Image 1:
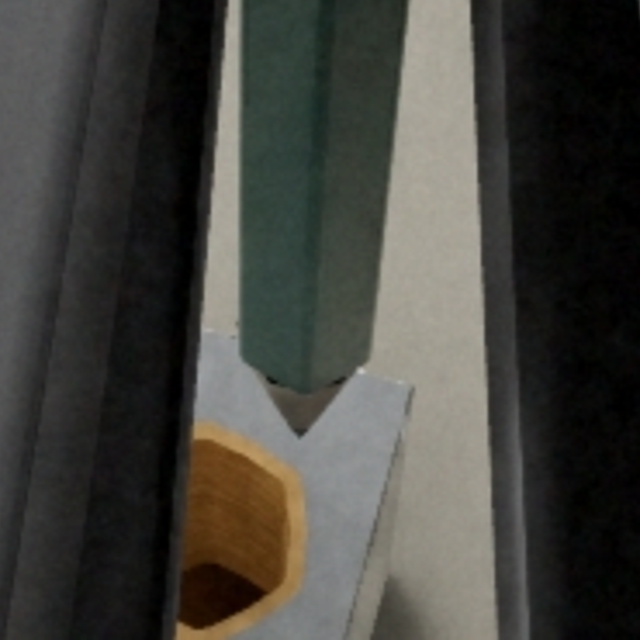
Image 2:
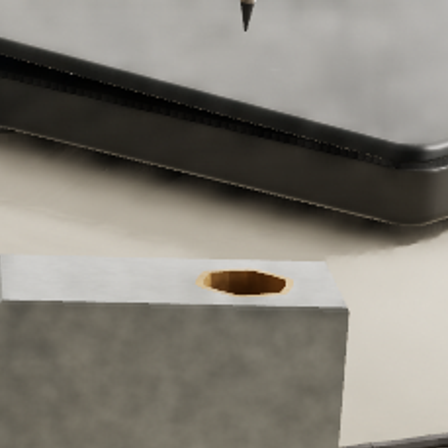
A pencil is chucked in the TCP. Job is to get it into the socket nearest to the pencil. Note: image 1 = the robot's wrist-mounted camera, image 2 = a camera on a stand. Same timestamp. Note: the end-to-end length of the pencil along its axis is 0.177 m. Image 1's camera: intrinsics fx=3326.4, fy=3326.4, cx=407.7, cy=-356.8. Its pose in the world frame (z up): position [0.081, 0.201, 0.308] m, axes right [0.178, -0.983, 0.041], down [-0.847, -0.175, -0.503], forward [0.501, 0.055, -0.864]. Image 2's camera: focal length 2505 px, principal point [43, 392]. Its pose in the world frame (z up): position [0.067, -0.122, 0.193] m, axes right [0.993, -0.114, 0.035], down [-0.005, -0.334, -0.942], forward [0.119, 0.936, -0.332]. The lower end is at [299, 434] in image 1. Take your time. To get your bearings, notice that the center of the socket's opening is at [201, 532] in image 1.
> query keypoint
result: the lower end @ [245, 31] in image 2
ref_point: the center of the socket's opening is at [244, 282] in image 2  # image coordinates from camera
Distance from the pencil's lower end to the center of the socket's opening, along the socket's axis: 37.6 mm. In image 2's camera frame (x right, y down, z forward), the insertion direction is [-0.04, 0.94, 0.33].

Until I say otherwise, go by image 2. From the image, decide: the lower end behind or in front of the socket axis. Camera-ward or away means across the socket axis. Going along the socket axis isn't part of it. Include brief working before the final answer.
Image 2: lower end at [245, 31], socket at [244, 282]
Image 1: lower end at [299, 434], socket at [201, 532]
Let g be the gap along the axis, d the offset away from image 2's camera, and s the offset to the right in image 2
s ≈ -2.1 mm
In image 2 it looks 33.9 mm out along the axis: 0.96 g + 0.29 d = 33.9
In image 1 it looks 5.7 mm across the axis (right is positive): -0.9 d + 0.45 s = 5.7
Solving: g = 37.5 mm, d = -7.4 mm
Answer: in front
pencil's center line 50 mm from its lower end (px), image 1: [319, 72]
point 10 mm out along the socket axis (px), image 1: [199, 489]
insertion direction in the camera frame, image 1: [-0.04, 0.50, 0.86]
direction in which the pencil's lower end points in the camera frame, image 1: [-0.04, 0.51, 0.86]
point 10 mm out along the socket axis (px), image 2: [249, 215]
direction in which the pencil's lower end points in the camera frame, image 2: [-0.05, 0.94, 0.33]
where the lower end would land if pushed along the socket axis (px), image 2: [228, 296]
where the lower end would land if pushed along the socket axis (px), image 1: [292, 606]
